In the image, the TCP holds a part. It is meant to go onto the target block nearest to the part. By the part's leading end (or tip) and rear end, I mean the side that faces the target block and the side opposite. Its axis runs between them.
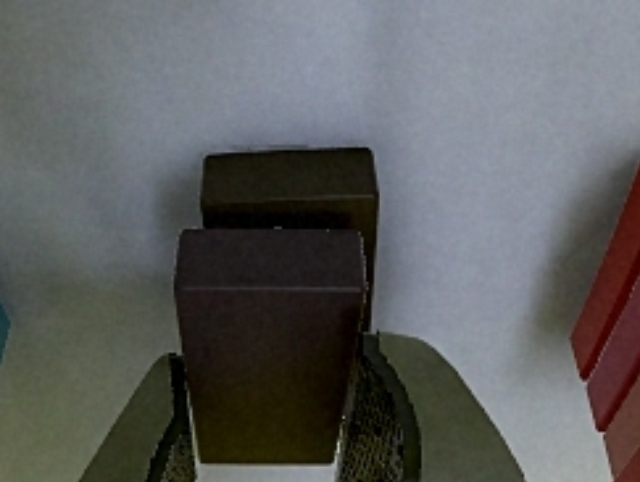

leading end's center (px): [268, 336]
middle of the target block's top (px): [295, 313]
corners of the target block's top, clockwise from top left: [195, 200], [382, 192], [367, 396], [232, 400]
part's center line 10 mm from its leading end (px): [268, 381]
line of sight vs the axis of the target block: 51.0°
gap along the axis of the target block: 4.1 mm
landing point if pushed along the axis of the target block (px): [268, 319]
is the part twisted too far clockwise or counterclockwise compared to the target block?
clockwise
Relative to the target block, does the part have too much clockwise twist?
Yes.
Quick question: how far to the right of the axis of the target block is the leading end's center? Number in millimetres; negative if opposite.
-5.3
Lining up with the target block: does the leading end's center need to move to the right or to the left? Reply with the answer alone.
right
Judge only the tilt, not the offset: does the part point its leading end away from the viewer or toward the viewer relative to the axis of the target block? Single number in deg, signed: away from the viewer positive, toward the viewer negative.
-1.3
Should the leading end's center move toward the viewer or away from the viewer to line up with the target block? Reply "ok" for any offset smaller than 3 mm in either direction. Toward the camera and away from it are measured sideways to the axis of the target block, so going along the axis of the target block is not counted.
ok
